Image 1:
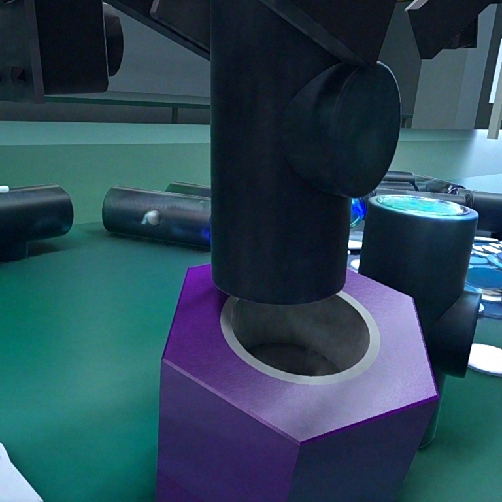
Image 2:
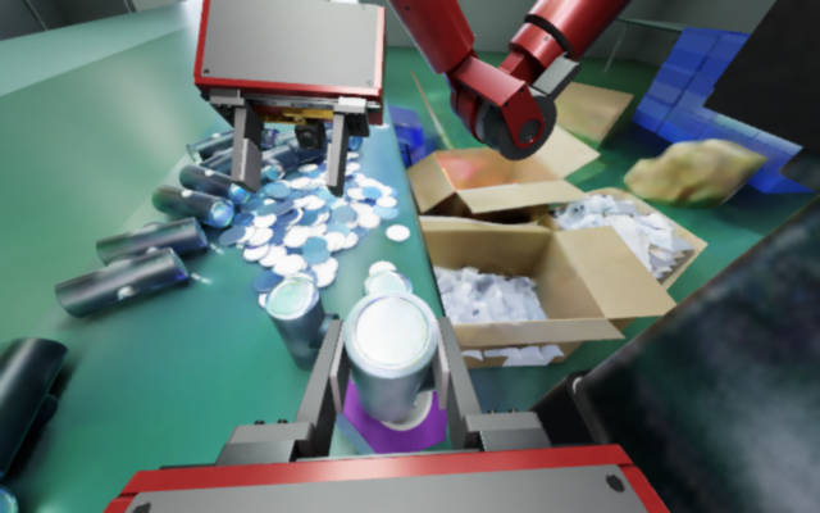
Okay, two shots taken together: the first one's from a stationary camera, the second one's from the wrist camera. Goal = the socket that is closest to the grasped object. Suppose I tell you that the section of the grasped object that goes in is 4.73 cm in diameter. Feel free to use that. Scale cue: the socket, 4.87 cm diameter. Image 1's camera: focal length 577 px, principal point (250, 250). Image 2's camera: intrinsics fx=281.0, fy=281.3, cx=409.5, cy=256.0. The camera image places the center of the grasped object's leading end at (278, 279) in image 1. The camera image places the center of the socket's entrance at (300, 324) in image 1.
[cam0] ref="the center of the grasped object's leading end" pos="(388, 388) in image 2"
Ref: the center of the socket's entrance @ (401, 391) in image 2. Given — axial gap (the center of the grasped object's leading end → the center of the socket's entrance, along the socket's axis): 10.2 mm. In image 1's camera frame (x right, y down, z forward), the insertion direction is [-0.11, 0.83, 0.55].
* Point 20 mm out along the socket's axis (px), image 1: (310, 278)
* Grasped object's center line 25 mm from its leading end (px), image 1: (280, 211)
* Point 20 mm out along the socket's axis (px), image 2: (408, 387)
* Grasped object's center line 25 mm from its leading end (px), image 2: (388, 379)
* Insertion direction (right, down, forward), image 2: [-0.32, 0.54, 0.78]
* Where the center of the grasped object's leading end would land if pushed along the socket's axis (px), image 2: (384, 390)
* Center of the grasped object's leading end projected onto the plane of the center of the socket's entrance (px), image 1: (274, 302)
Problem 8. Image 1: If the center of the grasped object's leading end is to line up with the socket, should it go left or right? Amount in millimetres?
10.7 mm right
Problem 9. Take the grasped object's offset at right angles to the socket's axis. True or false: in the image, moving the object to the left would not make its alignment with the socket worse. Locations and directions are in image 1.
False
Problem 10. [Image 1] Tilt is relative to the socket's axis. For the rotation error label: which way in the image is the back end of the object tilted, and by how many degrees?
Left, 7°
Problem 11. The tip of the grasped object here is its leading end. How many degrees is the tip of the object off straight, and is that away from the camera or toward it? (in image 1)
13°, toward the camera
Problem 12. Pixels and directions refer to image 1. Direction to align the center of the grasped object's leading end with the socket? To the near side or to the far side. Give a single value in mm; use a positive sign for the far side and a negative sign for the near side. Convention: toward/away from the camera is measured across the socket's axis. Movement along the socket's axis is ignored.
-9.5
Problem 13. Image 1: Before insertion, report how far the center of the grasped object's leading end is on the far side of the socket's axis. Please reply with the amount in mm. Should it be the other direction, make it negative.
9.5
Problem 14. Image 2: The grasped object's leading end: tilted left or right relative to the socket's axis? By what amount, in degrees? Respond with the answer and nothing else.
14° right
